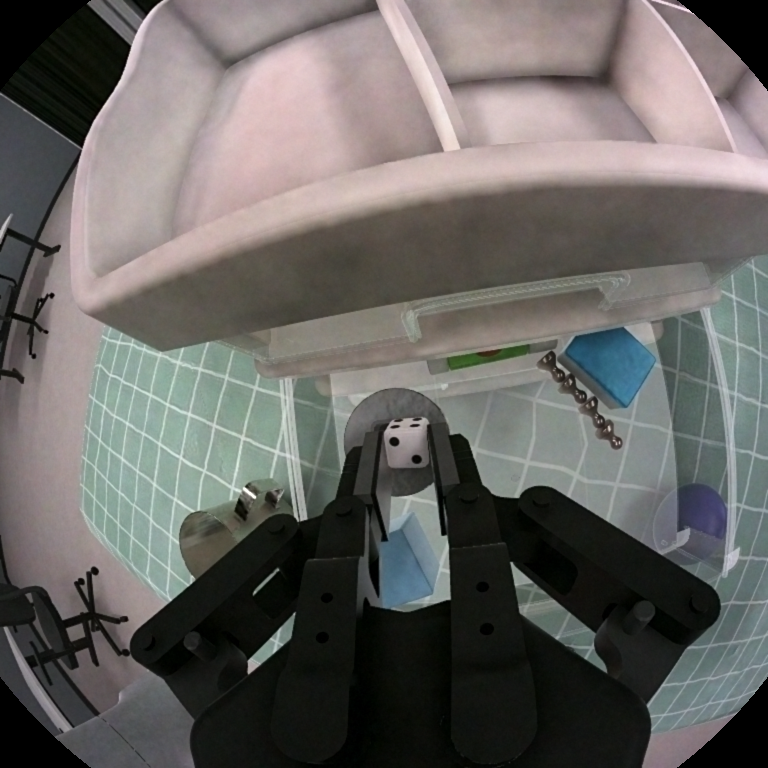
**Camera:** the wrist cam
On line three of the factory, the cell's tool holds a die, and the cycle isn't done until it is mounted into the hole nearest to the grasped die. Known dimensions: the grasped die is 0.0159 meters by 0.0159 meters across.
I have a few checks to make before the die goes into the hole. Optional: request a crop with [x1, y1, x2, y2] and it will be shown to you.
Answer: [330, 370, 500, 540]
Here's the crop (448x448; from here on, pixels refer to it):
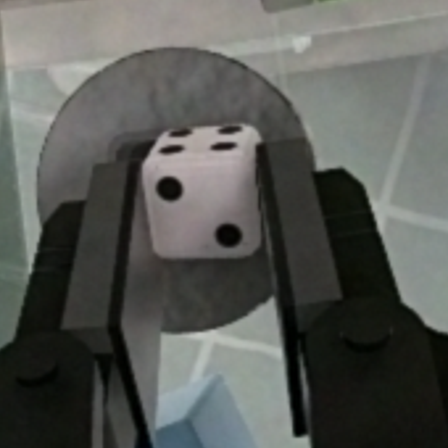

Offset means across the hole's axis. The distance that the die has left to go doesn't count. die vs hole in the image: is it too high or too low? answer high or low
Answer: high

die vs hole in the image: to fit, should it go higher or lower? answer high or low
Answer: low

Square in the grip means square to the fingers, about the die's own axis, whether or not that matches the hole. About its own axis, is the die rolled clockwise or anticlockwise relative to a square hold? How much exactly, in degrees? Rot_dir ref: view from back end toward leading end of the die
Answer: Clockwise, 1°

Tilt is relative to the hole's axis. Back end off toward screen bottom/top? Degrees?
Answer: Toward screen bottom, 20°

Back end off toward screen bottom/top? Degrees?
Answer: Toward screen bottom, 20°

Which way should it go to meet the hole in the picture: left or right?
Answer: Left

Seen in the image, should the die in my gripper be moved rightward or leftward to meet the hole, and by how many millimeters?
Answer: Leftward, 9.4 mm

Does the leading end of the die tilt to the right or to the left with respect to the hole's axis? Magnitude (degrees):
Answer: Left, 1°
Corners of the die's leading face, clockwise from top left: (159, 127), (259, 120), (269, 214), (172, 219)
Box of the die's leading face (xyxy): [159, 120, 269, 219]
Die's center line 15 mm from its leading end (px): (200, 209)
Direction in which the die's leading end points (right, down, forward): [0.21, -0.21, 0.95]

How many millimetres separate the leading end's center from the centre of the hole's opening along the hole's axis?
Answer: Unclear when looking along the axis: probably 7 to 23 mm. A side view would settle it.
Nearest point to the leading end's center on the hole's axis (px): (155, 194)
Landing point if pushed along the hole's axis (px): (226, 170)
